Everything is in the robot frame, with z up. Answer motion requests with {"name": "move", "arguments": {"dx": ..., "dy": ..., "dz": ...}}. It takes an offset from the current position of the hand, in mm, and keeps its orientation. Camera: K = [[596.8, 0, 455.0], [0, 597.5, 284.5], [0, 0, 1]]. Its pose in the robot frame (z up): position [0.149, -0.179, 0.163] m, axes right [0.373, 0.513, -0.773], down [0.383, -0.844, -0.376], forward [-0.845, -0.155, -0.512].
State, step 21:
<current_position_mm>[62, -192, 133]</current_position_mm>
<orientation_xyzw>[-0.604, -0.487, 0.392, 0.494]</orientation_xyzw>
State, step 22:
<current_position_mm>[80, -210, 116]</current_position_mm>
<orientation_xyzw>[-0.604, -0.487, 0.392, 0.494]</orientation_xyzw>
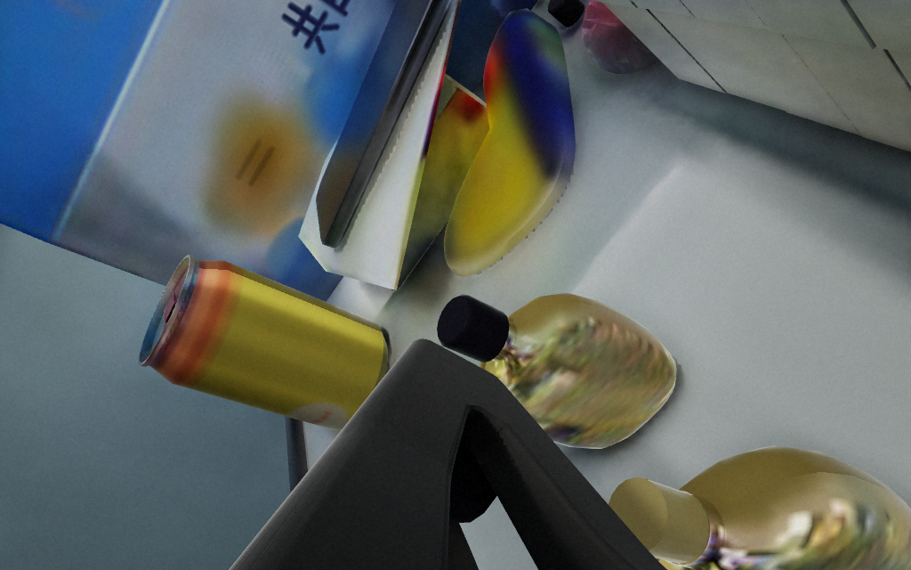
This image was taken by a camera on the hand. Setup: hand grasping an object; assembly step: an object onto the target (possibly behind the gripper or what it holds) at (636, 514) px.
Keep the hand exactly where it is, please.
{"name": "move", "arguments": {"dx": 0, "dy": 0, "dz": 0}}

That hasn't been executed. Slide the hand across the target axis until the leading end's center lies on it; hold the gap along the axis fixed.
{"name": "move", "arguments": {"dx": 3, "dy": 2, "dz": 0}}

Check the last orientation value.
[-0.604, -0.487, 0.392, 0.494]
